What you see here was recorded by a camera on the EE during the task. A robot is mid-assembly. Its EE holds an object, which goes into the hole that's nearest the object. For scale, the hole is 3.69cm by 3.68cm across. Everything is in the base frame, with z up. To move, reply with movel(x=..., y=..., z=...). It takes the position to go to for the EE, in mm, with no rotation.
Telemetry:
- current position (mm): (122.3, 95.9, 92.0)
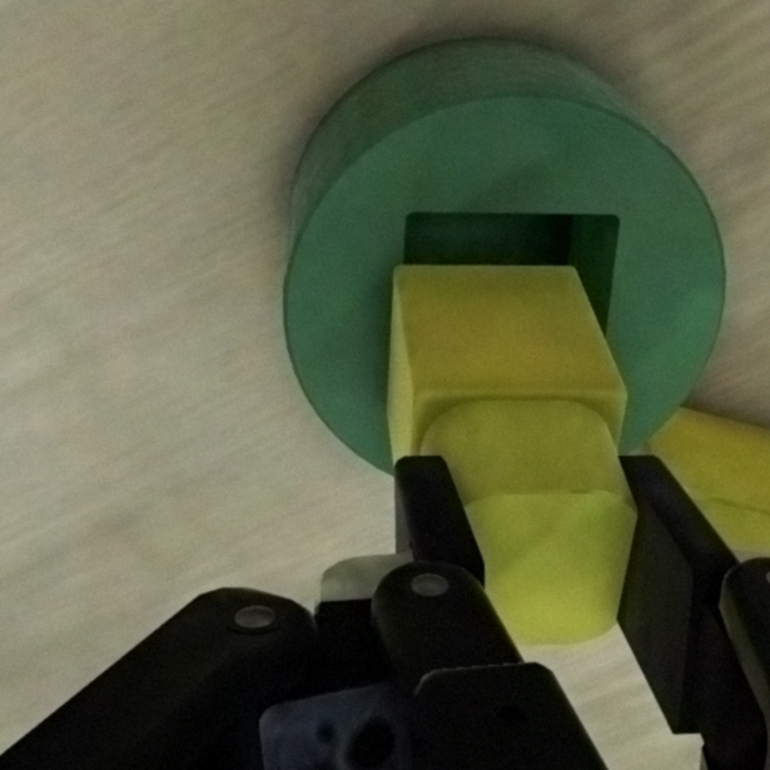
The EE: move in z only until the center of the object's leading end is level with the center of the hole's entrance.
movel(x=122.3, y=95.9, z=89.2)
